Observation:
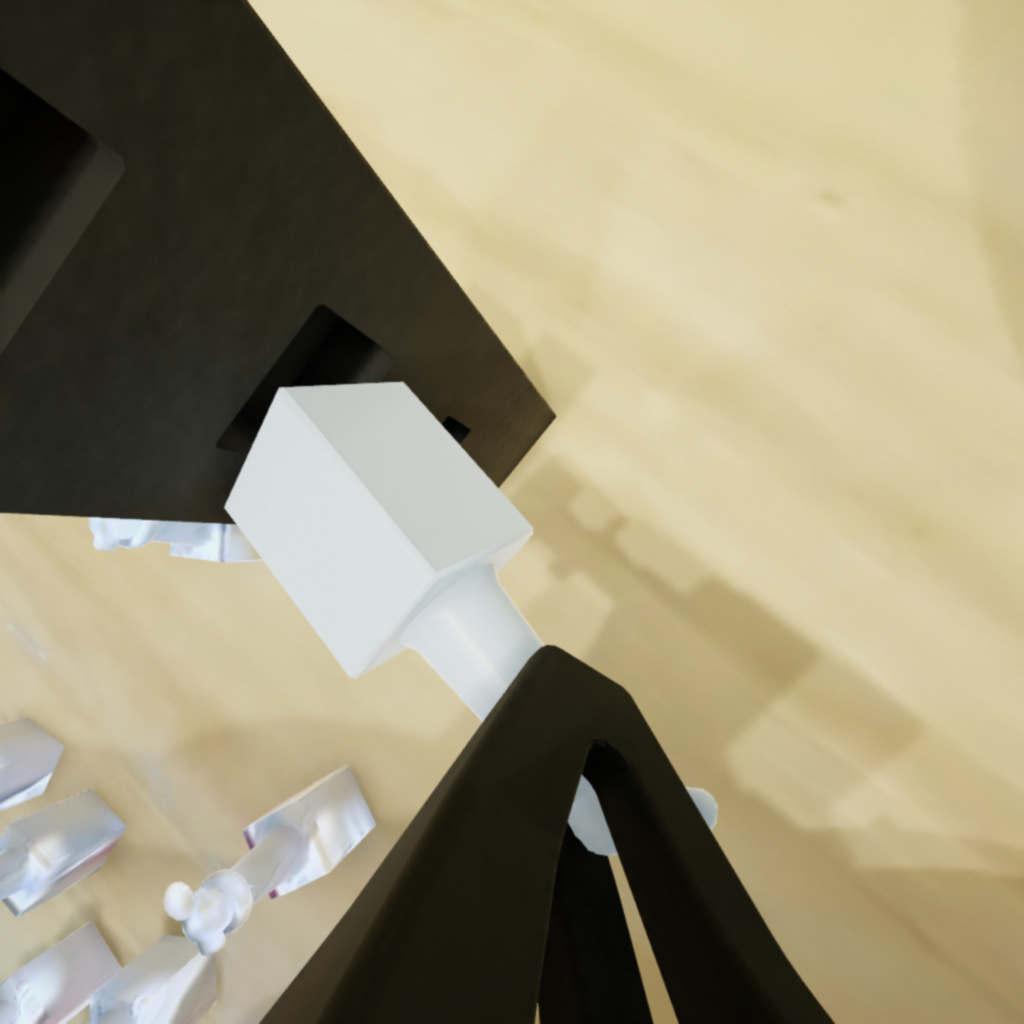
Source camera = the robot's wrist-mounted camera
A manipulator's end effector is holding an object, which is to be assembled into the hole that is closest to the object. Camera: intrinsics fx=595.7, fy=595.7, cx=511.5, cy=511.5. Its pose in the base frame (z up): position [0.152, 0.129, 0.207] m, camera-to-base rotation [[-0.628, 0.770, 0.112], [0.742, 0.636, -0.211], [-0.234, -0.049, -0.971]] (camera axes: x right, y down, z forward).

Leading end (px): [315, 440]
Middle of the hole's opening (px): [315, 397]
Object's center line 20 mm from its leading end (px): [393, 535]
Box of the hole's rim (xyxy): [212, 301, 397, 469]
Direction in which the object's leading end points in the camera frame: [-0.65, -0.73, 0.23]
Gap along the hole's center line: 0.50 cm
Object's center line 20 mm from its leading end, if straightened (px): [406, 523]
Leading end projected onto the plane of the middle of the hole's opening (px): [294, 420]
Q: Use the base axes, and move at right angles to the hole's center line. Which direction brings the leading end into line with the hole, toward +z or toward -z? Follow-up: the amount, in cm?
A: 0.10 cm -z
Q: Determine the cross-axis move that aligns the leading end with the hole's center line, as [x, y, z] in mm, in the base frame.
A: [-4.9, 0.0, -1.0]
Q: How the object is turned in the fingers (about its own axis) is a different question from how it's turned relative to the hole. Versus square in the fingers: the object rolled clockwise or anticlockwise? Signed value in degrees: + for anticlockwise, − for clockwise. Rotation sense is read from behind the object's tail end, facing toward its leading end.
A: 5
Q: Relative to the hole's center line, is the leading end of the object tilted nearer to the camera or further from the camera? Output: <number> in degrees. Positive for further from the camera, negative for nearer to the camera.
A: 0
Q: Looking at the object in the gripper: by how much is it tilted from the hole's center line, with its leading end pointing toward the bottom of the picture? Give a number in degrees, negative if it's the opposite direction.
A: -8
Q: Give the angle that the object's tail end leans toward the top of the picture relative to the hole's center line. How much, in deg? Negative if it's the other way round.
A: -8
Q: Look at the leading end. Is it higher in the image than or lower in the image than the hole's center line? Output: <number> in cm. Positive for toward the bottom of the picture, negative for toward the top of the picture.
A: 0.50
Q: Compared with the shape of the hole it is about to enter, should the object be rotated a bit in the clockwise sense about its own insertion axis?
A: Yes
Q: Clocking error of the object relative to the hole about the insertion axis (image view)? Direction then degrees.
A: CCW 24 deg
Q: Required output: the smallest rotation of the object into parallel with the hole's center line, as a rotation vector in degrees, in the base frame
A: [-2, 0, 7]
